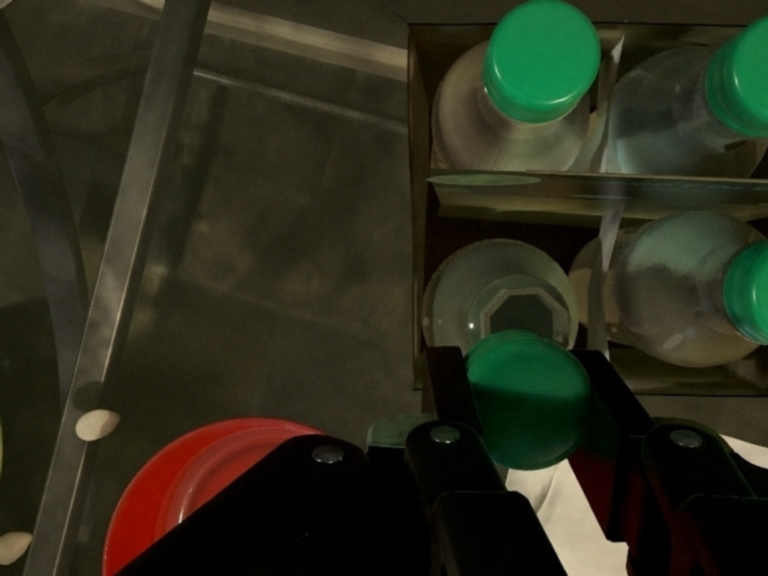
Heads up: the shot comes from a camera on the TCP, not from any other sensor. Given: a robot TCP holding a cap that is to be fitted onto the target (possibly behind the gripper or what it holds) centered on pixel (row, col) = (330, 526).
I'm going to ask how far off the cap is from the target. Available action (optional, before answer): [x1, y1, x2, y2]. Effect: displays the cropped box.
[370, 210, 670, 510]
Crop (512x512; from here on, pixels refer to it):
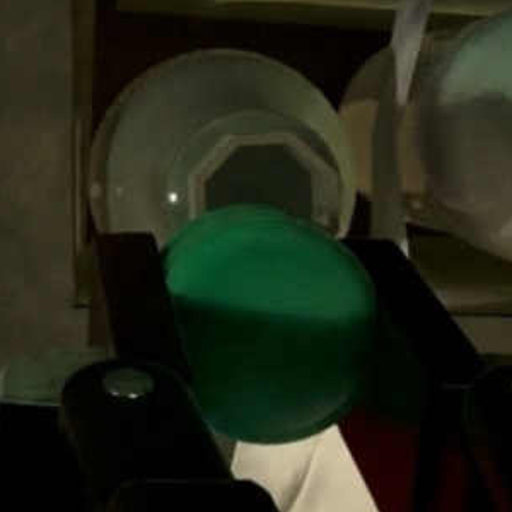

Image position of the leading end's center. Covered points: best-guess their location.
(245, 307)

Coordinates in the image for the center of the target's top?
(266, 204)

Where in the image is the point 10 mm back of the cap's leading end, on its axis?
(261, 323)

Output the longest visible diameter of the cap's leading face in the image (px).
210

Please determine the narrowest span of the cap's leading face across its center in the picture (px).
206

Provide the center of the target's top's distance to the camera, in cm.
18.4 cm

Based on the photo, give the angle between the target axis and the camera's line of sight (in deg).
8

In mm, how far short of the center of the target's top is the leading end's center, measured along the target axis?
Hard to tell when looking along the axis: probably 13 to 33 mm. A look from the side would settle it.

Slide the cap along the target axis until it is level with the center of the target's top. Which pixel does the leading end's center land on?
(231, 289)

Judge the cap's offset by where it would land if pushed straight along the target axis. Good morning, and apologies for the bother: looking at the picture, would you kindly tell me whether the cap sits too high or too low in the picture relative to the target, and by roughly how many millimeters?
Too low, by 11.4 mm

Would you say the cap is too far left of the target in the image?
Yes

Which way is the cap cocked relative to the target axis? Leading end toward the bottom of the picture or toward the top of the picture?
Up

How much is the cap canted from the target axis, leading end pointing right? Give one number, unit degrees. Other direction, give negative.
-4
